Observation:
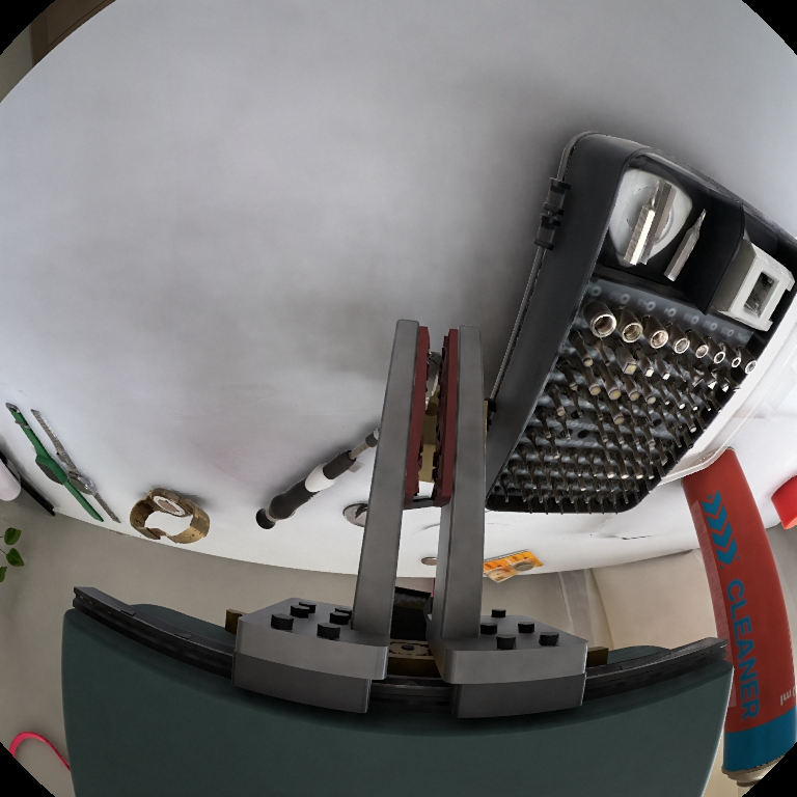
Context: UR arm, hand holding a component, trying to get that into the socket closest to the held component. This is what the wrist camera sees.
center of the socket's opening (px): (430, 408)
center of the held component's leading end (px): (423, 405)
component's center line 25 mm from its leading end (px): (434, 359)
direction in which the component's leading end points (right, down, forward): [-0.05, 0.50, 0.87]
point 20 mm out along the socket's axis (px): (443, 374)
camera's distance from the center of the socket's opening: 11.7 cm
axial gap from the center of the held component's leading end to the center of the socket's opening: 0.0013 m
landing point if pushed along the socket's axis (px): (423, 407)
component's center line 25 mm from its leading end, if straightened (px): (439, 359)
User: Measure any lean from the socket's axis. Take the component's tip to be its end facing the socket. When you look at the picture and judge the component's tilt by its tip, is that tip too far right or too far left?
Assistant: The tip is too far right.
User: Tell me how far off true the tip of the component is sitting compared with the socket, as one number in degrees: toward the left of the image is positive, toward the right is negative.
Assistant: -3°
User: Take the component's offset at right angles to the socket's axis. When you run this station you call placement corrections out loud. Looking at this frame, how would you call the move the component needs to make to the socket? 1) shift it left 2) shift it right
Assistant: 2
